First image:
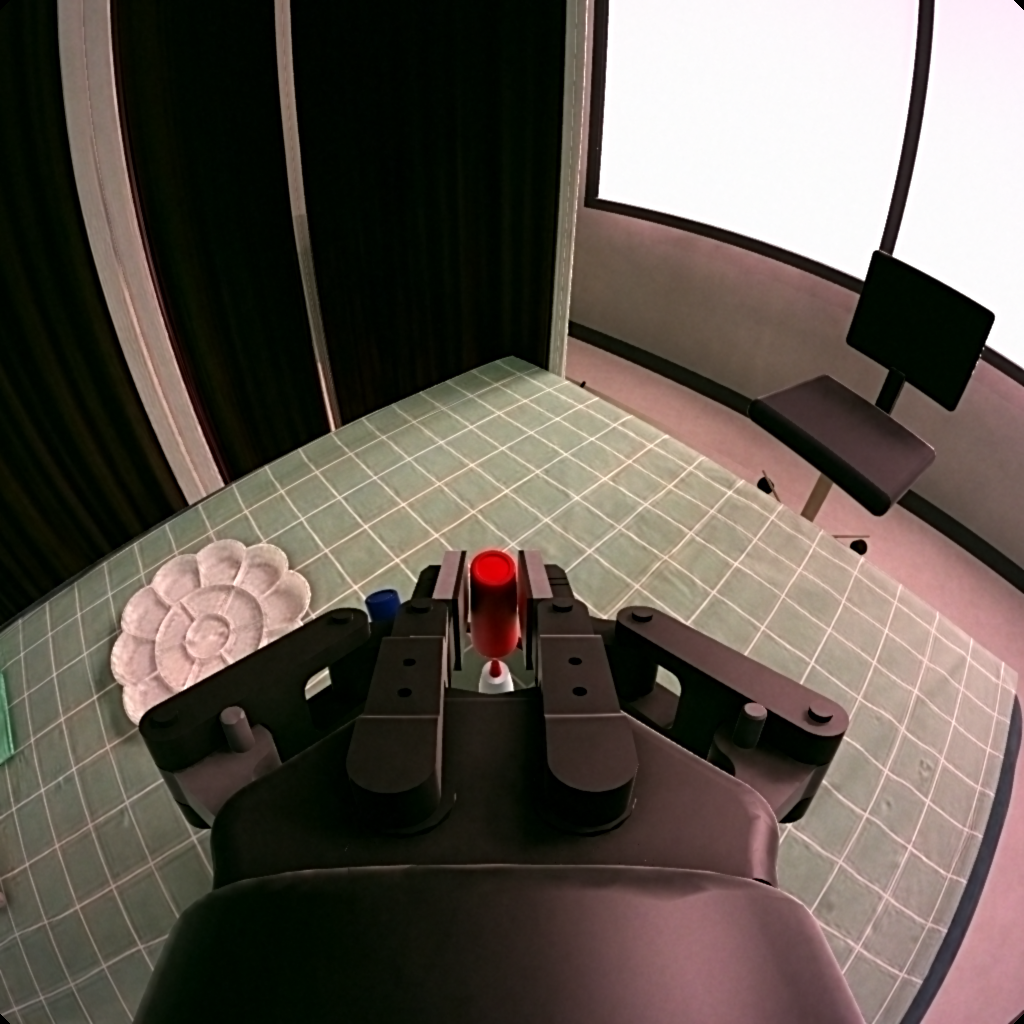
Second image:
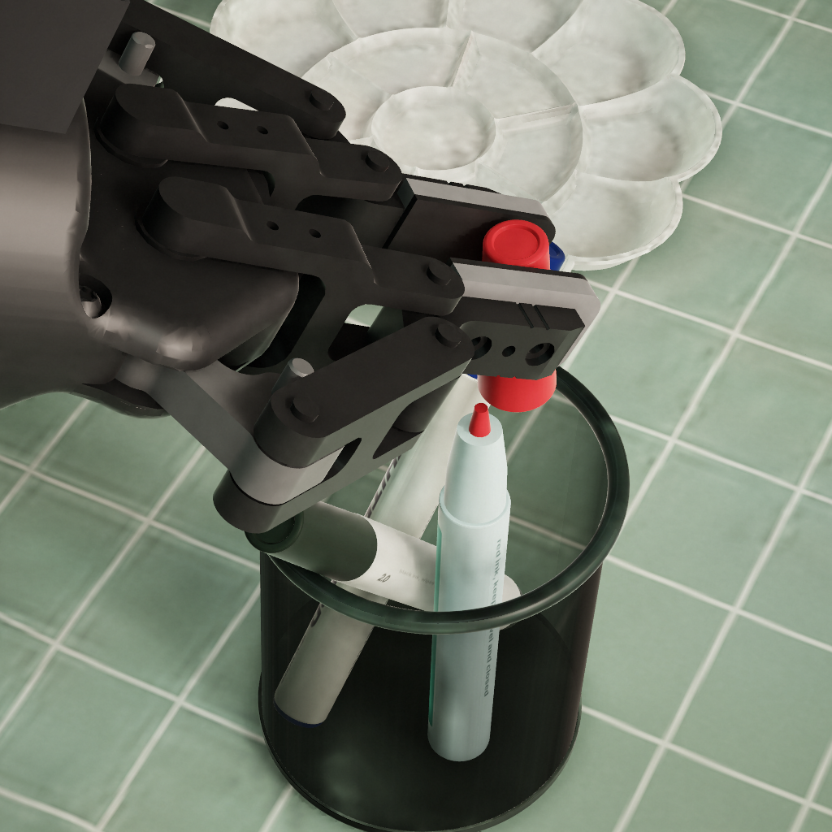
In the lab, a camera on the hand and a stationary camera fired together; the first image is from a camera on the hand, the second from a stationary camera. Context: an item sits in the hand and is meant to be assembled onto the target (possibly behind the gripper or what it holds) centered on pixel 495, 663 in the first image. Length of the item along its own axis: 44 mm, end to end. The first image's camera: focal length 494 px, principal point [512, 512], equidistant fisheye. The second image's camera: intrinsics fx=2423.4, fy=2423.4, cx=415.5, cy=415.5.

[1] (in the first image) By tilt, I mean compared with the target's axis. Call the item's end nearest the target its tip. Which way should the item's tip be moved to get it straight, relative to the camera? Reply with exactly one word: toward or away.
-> toward
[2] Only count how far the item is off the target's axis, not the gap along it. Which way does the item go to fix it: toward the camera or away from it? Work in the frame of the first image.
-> Toward the camera, 8 mm.
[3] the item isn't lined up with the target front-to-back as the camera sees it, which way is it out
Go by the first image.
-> back, away from the camera
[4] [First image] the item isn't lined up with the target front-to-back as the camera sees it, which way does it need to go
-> forward, toward the camera
